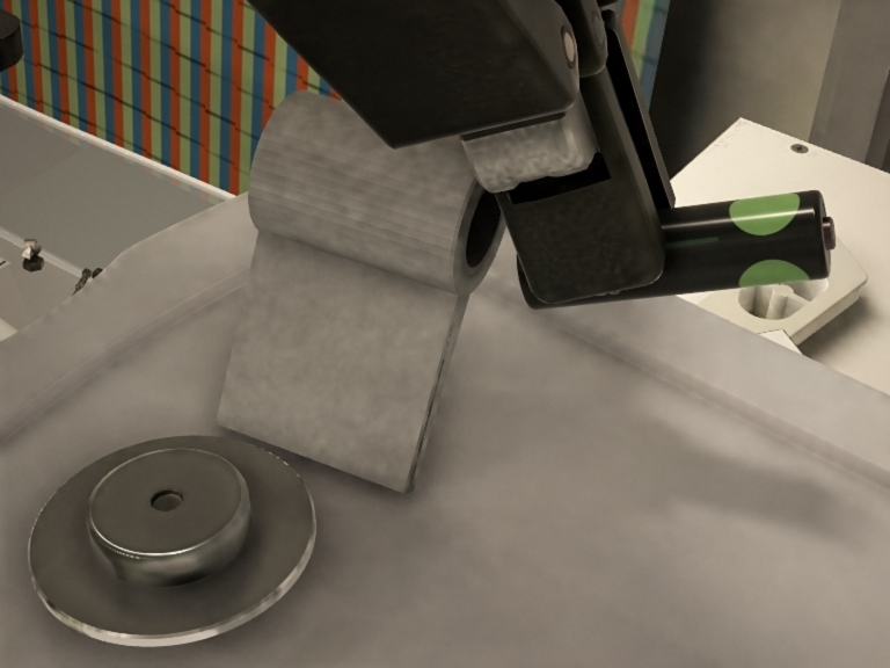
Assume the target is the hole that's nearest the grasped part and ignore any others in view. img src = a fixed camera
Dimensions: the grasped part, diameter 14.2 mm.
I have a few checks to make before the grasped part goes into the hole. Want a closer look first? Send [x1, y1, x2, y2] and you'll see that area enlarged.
[360, 90, 860, 590]
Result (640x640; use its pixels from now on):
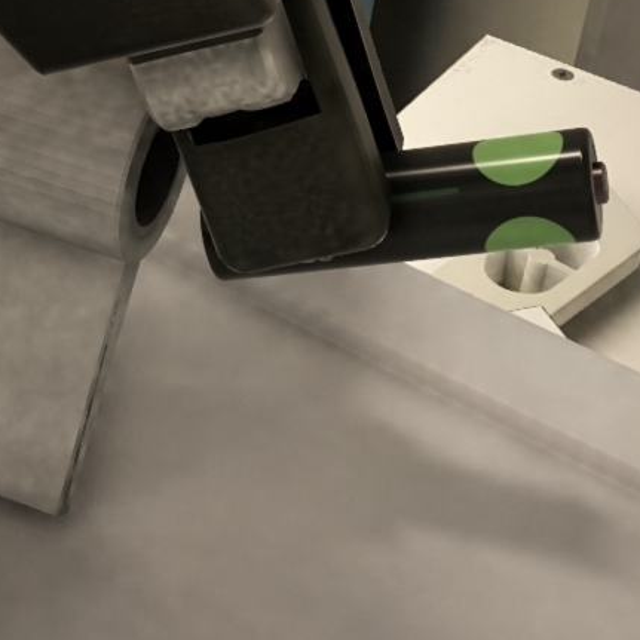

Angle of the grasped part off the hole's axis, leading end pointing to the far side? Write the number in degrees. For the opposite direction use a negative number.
2

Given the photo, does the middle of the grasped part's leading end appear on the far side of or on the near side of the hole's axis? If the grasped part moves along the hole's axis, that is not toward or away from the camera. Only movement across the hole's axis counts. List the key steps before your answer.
Leading end at (212, 228), hole at (159, 171)
Gap along the axis ≈ 7.7 mm
Pushed straight in, it lands at (158, 211)
Its miss has a component of 11.6 px to the far side
Scale that way ≈ 2.19 px/mm
Offset = 11.6 / 2.19 = 5.3 mm
=> far side

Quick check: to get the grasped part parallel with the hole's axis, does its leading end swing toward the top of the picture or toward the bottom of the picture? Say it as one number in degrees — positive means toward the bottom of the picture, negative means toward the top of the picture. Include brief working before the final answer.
Leading end at (212, 228)
50 mm back along its center line: (600, 183)
If it were straight, that would be at (584, 345)
The difference has a component of 160.5 px toward the top of the picture
At about 8.11 px/mm, that's 160.5 / 8.11 = 19.8 mm
Its rear end leans asin(19.8 / 50) = 23° that way, so its leading end points toward the bottom of the picture
=> -23

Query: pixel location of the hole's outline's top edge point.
(177, 114)

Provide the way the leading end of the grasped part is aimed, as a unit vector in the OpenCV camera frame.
[-0.94, 0.10, 0.32]

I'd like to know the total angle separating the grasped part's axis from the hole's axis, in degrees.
23
